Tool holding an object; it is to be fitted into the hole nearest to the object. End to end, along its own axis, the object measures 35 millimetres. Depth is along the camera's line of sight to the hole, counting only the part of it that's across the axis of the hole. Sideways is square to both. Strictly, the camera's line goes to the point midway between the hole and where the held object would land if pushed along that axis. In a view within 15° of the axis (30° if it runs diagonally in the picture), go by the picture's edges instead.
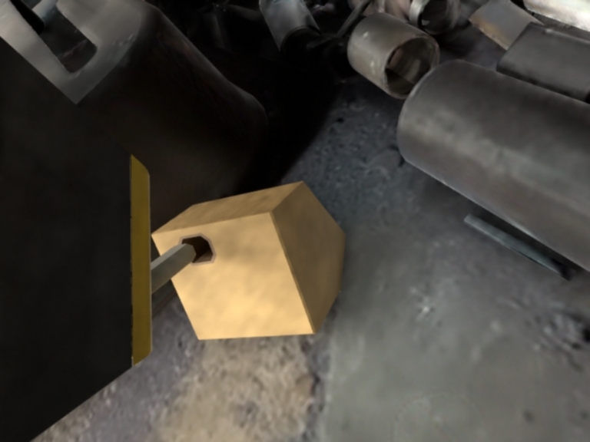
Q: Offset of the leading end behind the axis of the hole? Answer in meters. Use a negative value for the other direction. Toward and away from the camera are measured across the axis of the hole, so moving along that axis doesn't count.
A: -0.0012
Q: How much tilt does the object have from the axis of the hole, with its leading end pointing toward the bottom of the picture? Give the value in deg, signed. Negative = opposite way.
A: 1
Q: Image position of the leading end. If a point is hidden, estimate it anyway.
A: (187, 250)
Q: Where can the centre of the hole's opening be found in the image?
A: (196, 249)
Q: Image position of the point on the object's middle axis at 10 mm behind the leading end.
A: (166, 266)
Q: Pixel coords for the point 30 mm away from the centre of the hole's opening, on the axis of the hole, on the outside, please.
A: (130, 305)
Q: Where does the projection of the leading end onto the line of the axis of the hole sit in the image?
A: (188, 256)
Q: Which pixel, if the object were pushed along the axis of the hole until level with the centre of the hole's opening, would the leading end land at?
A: (195, 243)
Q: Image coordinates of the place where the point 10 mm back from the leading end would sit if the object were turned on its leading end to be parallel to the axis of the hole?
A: (166, 267)
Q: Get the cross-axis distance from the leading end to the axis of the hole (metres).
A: 0.0020
